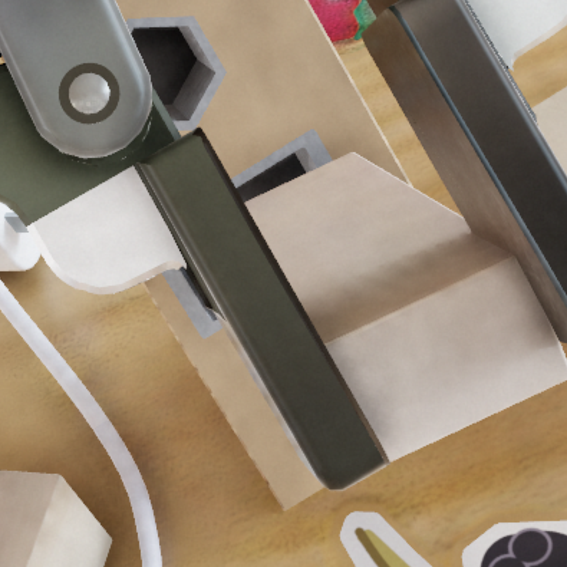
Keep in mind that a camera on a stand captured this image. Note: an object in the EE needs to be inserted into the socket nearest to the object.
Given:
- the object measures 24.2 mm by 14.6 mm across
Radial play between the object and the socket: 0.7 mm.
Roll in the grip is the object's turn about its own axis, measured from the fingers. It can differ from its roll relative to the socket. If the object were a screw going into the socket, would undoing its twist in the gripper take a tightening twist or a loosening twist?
It would take a loosening twist of 5 degrees.
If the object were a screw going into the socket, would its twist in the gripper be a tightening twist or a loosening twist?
It would be a tightening twist of 5 degrees.
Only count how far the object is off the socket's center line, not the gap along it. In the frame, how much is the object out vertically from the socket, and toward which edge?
3.6 mm, toward the top edge
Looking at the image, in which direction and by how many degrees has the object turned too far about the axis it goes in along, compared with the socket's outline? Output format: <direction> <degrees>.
clockwise 7
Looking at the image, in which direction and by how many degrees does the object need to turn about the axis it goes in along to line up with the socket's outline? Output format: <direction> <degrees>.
counterclockwise 7
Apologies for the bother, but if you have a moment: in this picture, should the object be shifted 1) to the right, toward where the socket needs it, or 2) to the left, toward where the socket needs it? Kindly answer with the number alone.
2
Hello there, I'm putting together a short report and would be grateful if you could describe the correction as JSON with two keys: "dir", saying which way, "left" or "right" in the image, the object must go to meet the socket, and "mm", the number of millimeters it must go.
{"dir": "left", "mm": 2.7}
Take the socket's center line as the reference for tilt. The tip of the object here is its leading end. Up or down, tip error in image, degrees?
Down 2°
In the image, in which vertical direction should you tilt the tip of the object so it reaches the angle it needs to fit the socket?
Up
